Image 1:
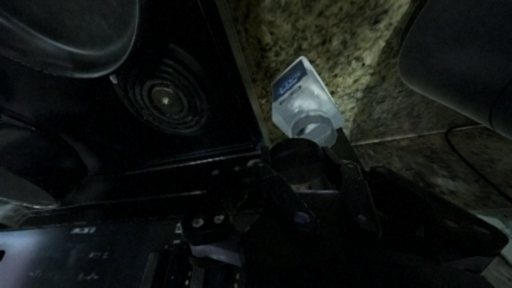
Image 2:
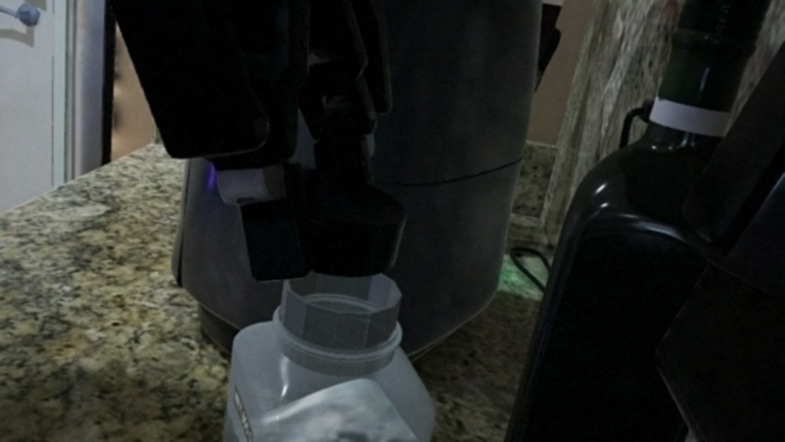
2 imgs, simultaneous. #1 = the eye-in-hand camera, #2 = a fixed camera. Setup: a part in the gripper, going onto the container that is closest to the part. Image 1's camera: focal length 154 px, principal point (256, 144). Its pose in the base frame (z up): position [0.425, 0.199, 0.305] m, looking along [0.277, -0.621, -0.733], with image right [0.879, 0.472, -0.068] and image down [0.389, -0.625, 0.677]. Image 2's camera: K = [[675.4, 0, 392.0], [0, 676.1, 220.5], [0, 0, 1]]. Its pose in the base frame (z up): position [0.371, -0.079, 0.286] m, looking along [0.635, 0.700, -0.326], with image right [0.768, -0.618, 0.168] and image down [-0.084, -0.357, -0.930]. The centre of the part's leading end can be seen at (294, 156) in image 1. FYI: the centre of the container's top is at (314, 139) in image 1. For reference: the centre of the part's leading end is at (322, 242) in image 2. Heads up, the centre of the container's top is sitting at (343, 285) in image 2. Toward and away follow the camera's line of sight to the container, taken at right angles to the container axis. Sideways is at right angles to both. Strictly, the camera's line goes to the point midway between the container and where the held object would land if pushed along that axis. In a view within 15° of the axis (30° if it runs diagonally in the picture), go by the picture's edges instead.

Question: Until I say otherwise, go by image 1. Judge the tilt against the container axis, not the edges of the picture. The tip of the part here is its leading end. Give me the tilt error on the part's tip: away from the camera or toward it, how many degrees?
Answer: Toward the camera, 5°
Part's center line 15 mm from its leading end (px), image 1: (295, 168)
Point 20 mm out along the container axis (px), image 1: (318, 152)
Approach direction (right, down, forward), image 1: [0.07, -0.68, 0.73]
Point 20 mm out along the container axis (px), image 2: (350, 241)
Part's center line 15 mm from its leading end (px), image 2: (331, 205)
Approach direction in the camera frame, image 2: [-0.17, 0.93, 0.33]
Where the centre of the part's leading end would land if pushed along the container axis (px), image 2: (313, 308)
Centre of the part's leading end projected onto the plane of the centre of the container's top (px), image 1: (291, 138)
